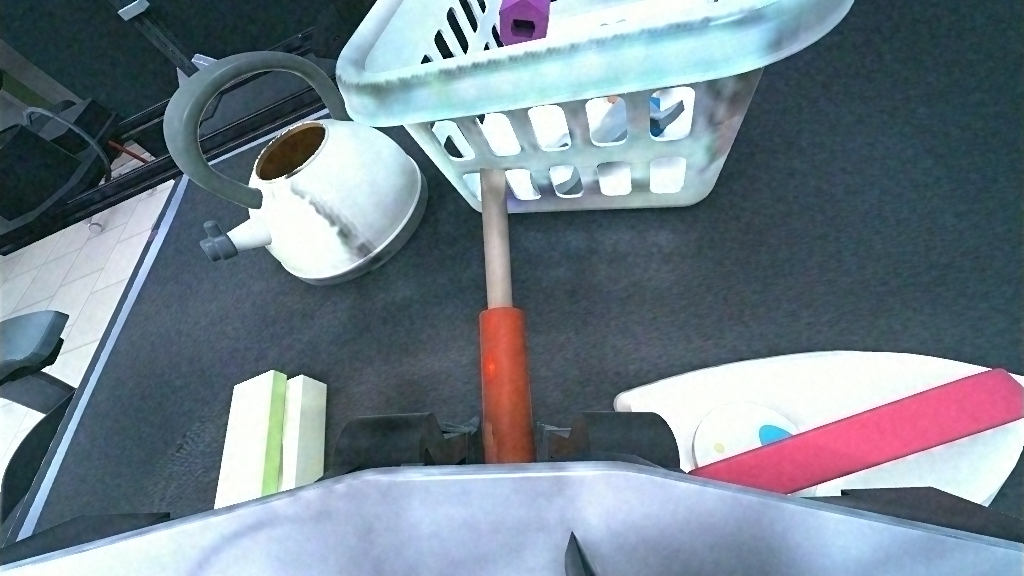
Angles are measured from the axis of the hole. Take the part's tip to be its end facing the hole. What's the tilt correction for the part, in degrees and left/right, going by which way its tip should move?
13° right
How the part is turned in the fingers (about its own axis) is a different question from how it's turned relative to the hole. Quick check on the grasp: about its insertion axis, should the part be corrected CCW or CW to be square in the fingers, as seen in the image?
CCW
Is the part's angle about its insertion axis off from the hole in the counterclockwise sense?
No.
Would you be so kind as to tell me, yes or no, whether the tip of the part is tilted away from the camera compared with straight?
No
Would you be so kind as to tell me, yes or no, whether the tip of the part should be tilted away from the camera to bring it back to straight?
Yes
